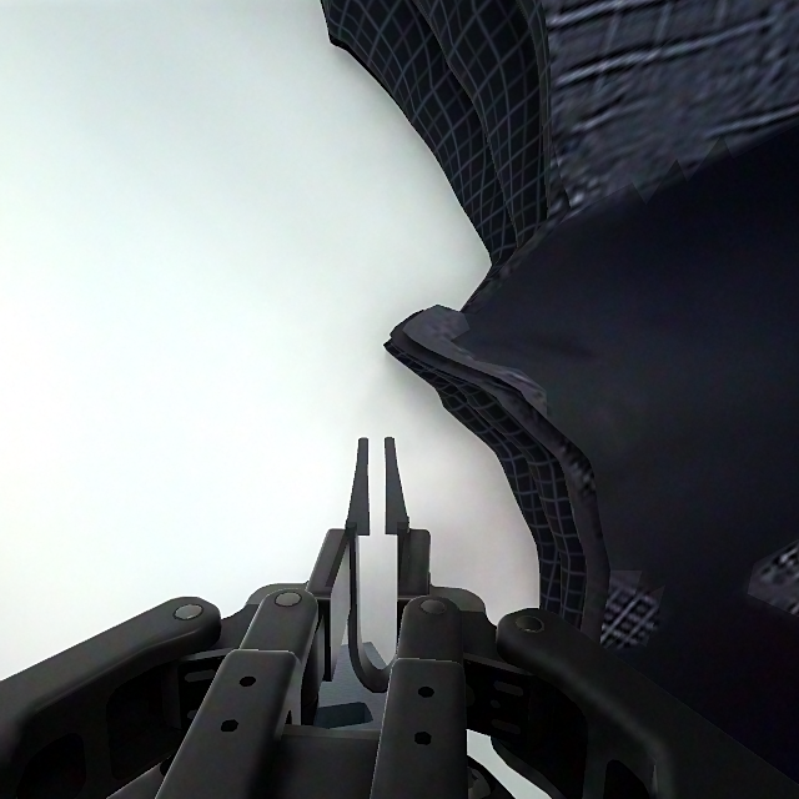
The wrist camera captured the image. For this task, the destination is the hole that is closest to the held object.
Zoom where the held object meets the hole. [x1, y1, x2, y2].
[210, 409, 600, 799]
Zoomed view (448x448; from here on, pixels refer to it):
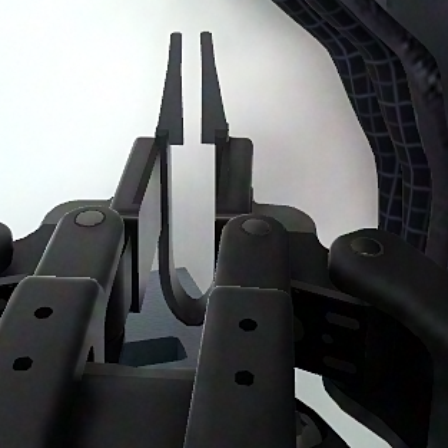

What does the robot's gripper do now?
Tilt the held object's rear end 19° farther from the camera, pivoting on its leading end. Roll it 20° counterclockwise, as seen from its rear end. Shift the held object 13.8 mm left and 4.3 mm closer to the camera. Then push it straight in.

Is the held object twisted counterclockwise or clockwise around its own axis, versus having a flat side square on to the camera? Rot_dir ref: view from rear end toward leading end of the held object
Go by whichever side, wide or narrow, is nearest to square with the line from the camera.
clockwise

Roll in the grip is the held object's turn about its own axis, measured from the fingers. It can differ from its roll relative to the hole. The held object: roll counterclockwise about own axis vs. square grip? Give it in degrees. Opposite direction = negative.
-1
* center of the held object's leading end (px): [194, 317]
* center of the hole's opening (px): [139, 353]
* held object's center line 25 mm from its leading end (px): [193, 232]
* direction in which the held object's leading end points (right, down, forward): [0.00, 0.96, 0.27]
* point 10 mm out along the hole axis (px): [139, 311]
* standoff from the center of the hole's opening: 6.3 mm
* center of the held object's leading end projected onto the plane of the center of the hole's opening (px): [194, 342]
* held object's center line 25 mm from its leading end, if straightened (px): [194, 217]
